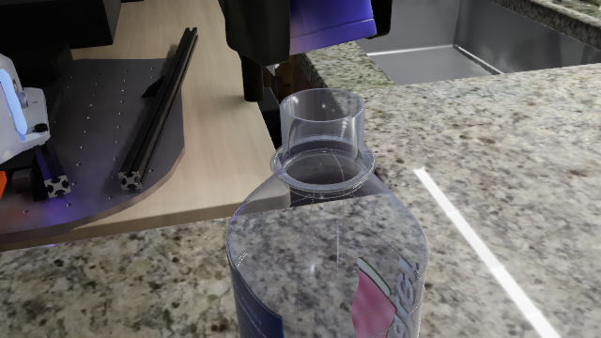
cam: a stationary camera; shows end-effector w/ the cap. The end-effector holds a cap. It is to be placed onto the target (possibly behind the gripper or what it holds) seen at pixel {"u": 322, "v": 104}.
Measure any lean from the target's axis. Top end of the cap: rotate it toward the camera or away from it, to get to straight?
Toward
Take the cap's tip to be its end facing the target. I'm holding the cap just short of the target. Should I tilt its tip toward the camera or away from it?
Away from the camera.
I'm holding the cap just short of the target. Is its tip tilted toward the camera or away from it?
Toward the camera.
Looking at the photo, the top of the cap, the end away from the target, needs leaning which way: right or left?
right
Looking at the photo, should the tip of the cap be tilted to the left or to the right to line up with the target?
To the left.
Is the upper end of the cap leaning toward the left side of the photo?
Yes
